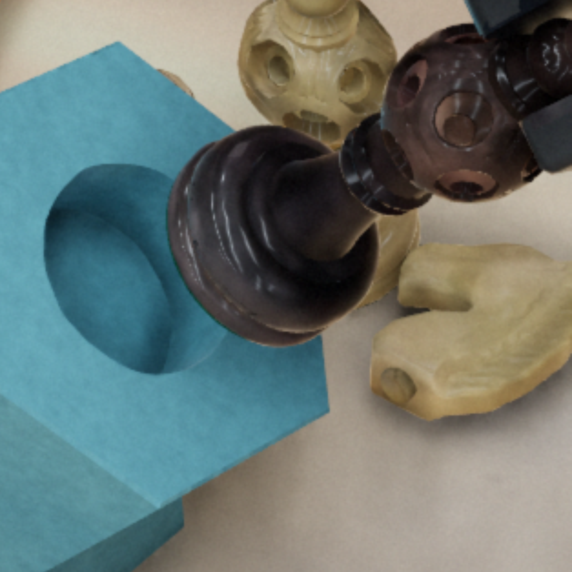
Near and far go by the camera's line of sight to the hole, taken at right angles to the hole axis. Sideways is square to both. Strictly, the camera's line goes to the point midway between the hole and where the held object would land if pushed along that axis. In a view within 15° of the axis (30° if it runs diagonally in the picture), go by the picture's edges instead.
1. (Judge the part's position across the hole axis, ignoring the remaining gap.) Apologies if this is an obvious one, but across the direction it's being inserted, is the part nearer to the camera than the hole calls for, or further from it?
further
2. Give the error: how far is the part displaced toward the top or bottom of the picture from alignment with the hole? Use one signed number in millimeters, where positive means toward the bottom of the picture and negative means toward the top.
+5.7 mm
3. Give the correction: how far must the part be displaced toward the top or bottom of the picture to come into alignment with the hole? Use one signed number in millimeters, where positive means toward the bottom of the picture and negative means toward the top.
-5.7 mm
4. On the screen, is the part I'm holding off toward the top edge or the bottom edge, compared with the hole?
bottom
